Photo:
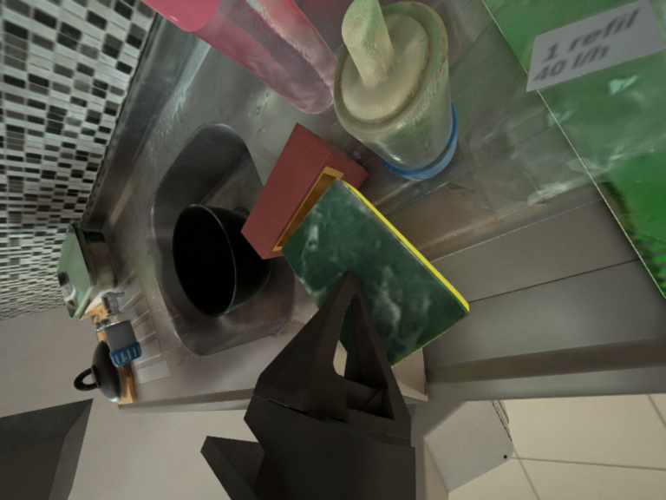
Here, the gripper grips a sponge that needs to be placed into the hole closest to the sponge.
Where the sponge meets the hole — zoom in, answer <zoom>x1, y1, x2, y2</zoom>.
<zoom>170, 50, 520, 400</zoom>
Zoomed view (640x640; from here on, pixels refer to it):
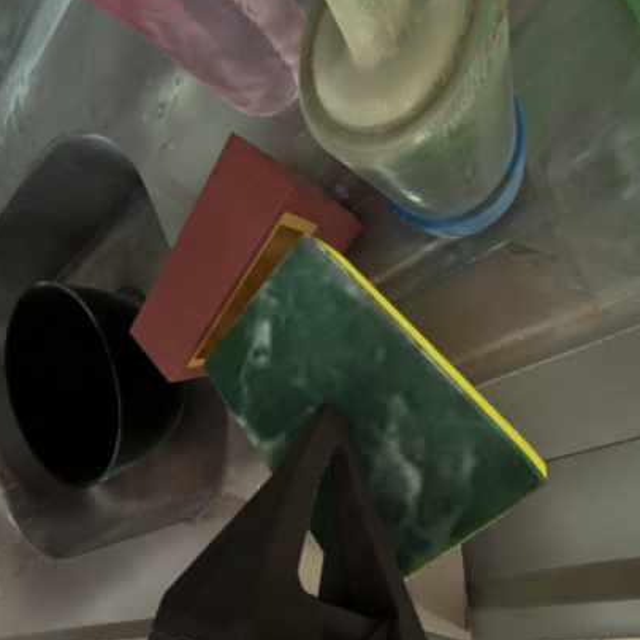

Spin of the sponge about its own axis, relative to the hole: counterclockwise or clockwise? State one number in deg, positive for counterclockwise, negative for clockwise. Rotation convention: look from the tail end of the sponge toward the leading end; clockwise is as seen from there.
-4

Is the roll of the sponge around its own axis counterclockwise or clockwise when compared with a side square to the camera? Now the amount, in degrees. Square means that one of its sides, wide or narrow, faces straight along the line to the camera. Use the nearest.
Counterclockwise, 22°

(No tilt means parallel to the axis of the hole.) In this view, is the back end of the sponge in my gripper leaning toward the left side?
Yes

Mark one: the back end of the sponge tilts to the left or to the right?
left

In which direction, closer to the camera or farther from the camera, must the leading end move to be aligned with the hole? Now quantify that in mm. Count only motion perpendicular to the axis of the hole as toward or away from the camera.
Farther, 8 mm

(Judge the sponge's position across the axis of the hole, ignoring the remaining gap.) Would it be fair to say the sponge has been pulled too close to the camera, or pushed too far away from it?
pulled

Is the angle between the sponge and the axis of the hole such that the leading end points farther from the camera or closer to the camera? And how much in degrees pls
Farther, 5°

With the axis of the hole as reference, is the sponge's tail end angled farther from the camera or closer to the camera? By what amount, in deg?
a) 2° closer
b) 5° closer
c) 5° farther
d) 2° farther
b

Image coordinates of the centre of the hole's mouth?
(250, 299)

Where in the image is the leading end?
(264, 306)

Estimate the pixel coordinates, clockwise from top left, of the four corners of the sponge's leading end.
(302, 229), (331, 247), (235, 364), (199, 363)

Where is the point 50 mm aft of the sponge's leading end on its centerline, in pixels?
(333, 393)

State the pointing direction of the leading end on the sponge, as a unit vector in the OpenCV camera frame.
[-0.58, -0.73, 0.37]

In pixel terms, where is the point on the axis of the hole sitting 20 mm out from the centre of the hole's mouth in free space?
(277, 327)

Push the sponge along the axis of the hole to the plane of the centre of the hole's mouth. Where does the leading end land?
(247, 289)
